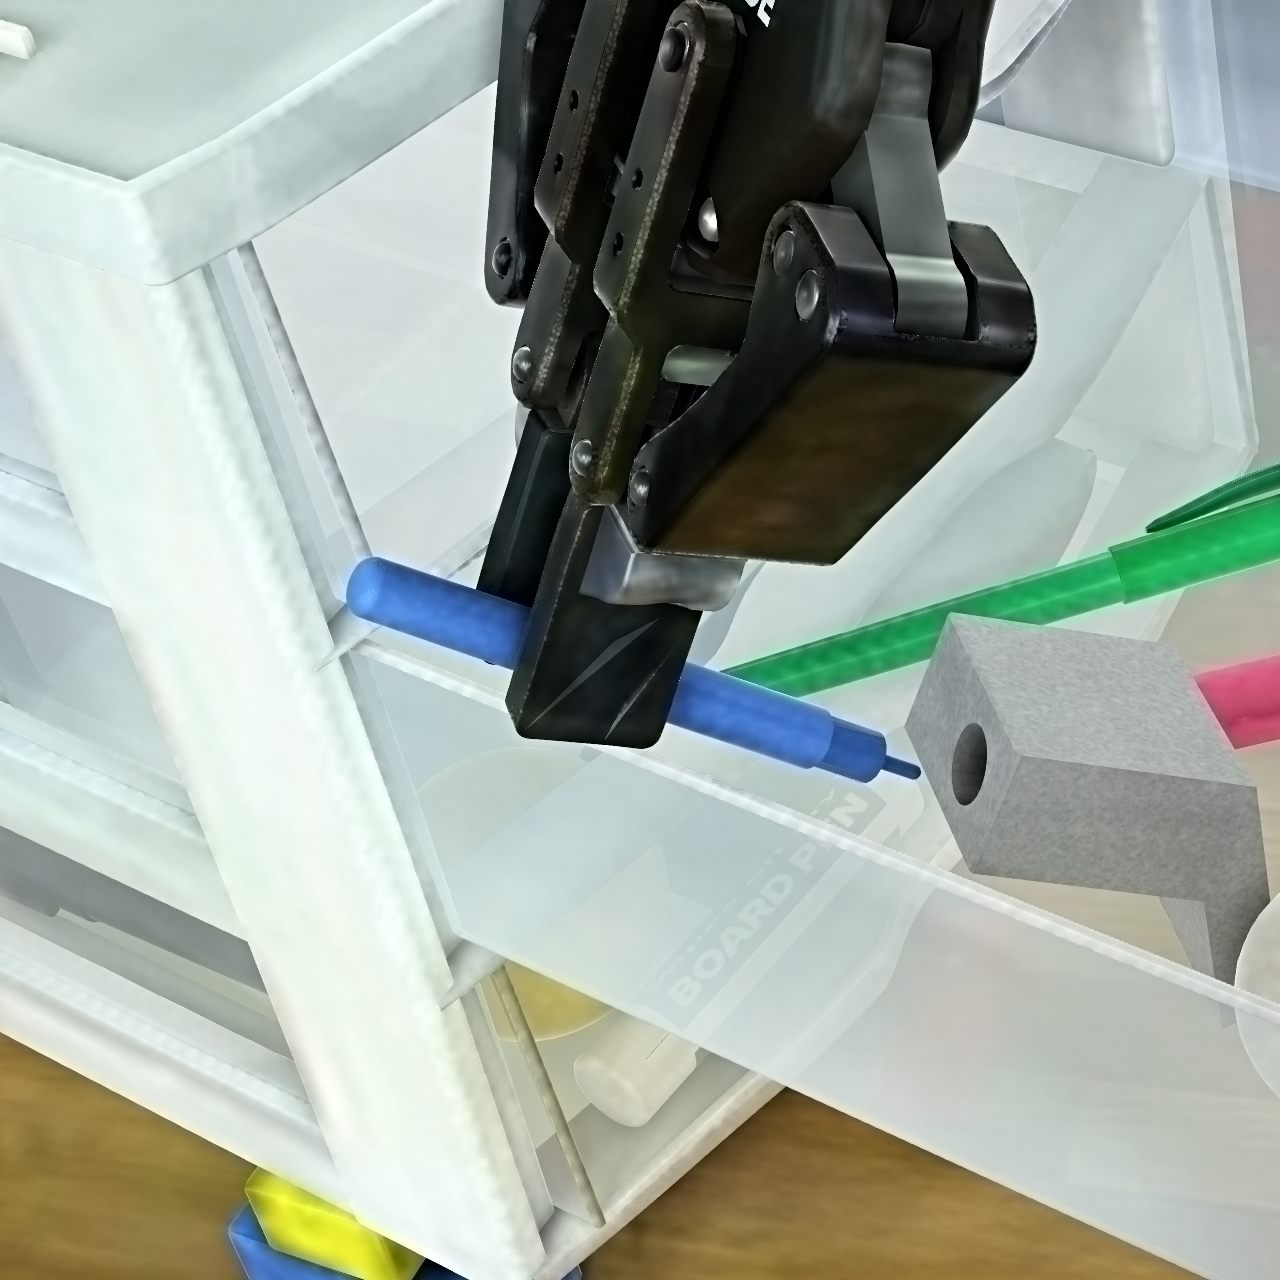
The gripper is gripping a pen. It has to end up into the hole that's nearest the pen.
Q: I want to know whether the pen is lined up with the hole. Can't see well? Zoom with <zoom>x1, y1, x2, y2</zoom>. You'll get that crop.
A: <zoom>630, 570, 1010, 950</zoom>
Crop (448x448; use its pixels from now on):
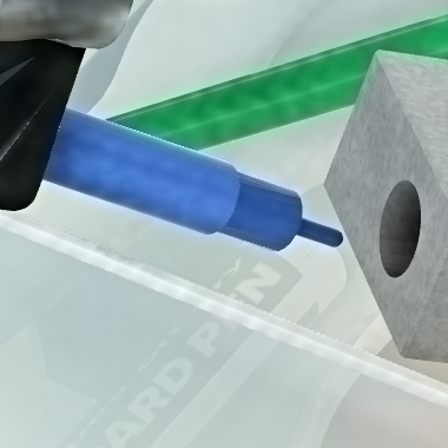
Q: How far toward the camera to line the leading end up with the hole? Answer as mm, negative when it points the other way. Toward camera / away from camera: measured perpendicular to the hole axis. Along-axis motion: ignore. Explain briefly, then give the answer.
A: Leading end at (341, 240), hole at (399, 228)
Gap along the axis ≈ 7.2 mm
Pushed straight in, it lands at (393, 247)
Its miss has a component of 4.4 px away from the camera
Scale that way ≈ 3.2 px/mm
Offset = 4.4 / 3.2 = 1.4 mm
Answer: 1.4
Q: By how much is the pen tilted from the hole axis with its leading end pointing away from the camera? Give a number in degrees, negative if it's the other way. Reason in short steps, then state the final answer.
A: If it were straight, the pen would be seen about 67° from end-on
It's seen about 55° from end-on
Its tail end leans 67 - 55 = 12° toward the camera, so its leading end points away from the camera
Answer: 12
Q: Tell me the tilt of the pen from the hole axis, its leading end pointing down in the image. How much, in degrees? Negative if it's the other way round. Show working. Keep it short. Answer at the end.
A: Leading end at (341, 240)
30 mm back along its center line: (153, 176)
If it were straight, that would be at (121, 211)
The difference has a component of 38.6 px up in the image
At about 8.05 px/mm, that's 38.6 / 8.05 = 4.8 mm
Its tail end leans asin(4.8 / 30) = 9° that way, so its leading end points down in the image
Answer: 9
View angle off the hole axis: 66°
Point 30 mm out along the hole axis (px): (181, 199)
